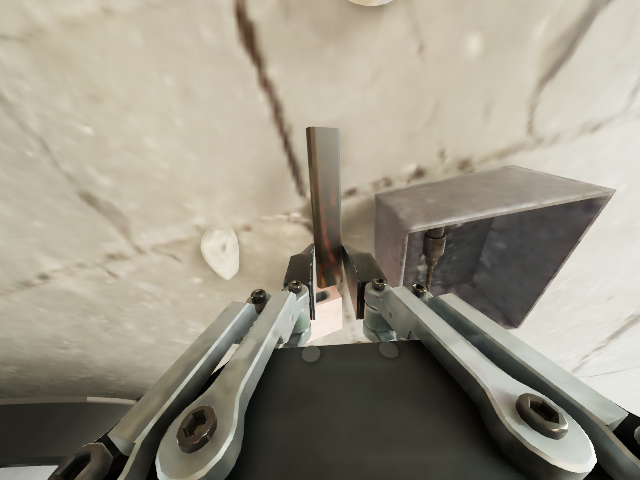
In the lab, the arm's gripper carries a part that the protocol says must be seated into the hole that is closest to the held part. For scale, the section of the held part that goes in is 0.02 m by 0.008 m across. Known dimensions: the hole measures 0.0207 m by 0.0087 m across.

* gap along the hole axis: 21.8 mm
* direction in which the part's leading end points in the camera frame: [0.06, 0.95, 0.32]
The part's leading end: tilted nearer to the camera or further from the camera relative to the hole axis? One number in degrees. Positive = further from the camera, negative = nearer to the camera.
-15
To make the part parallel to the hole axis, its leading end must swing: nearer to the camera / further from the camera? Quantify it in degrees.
further, 15°
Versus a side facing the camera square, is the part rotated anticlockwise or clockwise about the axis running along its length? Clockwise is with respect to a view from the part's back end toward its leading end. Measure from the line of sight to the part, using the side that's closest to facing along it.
anticlockwise
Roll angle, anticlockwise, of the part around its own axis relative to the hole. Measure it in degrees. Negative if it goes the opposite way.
+6
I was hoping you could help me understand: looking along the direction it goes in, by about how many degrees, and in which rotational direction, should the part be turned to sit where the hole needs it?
6° clockwise
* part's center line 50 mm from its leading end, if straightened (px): (326, 223)
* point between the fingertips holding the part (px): (327, 246)
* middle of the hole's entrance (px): (315, 298)
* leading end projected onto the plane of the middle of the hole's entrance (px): (331, 302)
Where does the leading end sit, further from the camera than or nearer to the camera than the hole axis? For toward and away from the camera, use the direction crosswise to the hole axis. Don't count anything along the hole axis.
nearer
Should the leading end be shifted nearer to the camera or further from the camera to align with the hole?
further
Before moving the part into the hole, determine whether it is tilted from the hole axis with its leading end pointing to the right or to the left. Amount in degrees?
left, 2°
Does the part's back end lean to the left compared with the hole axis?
no
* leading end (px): (329, 283)
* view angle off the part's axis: 59°
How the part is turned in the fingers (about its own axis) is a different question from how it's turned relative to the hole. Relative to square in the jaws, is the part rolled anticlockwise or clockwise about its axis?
anticlockwise
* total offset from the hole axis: 13.6 mm
